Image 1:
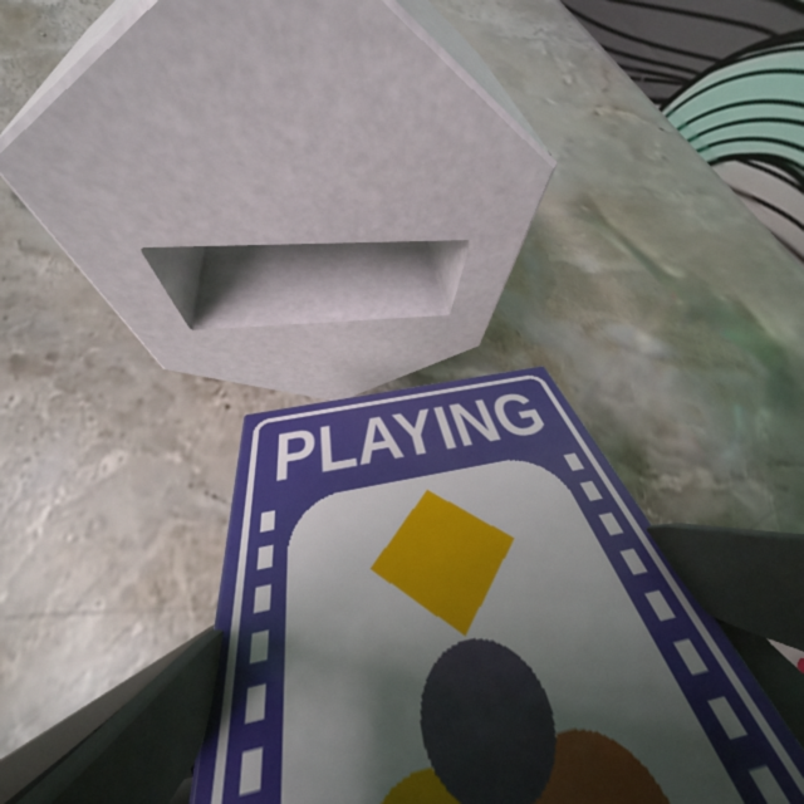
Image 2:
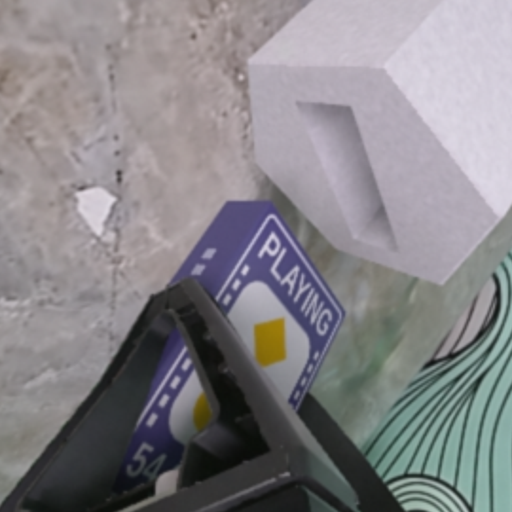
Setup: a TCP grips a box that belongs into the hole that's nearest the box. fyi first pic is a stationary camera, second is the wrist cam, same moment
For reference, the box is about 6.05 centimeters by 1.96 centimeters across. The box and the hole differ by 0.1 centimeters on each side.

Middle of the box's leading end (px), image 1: [401, 418]
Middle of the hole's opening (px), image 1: [322, 287]
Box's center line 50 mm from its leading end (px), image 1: [476, 725]
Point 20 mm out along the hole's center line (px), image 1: [328, 360]
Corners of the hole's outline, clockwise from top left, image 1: [138, 247], [471, 239], [449, 315], [190, 330]
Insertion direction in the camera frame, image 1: [-0.16, -0.86, 0.49]
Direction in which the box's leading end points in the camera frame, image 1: [-0.19, -0.73, 0.65]
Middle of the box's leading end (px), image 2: [291, 260]
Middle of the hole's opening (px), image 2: [352, 184]
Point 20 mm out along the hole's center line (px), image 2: [317, 226]
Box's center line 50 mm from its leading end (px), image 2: [219, 385]
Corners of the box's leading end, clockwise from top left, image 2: [226, 199], [271, 198], [347, 312], [306, 306]
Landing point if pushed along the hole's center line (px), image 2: [336, 207]
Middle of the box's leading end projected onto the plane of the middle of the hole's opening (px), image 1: [384, 323]
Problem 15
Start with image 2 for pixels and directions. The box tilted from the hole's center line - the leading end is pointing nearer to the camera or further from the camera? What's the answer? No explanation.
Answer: Further
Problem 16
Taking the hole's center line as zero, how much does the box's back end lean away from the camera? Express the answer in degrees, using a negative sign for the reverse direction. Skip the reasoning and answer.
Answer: -8
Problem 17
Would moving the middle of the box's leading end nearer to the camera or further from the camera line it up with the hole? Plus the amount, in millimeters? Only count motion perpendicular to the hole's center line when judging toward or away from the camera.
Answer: Nearer, 19.0 mm
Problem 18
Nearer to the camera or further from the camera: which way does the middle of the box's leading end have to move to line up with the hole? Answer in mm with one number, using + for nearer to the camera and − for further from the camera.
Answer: 19.0
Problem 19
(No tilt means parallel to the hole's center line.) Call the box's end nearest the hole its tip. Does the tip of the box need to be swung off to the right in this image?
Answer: Yes.
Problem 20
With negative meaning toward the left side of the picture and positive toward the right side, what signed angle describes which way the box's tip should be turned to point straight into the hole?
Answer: +9°
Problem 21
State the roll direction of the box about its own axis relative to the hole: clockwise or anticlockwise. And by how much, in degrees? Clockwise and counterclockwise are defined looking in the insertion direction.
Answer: Anticlockwise, 5 degrees
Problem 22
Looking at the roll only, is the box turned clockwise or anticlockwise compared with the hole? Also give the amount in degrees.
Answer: Anticlockwise, 5 degrees
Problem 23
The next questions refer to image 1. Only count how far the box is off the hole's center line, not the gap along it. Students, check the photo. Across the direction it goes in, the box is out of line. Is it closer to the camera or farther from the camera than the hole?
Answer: Farther
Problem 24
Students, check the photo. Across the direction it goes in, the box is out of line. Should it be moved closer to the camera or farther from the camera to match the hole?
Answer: Closer
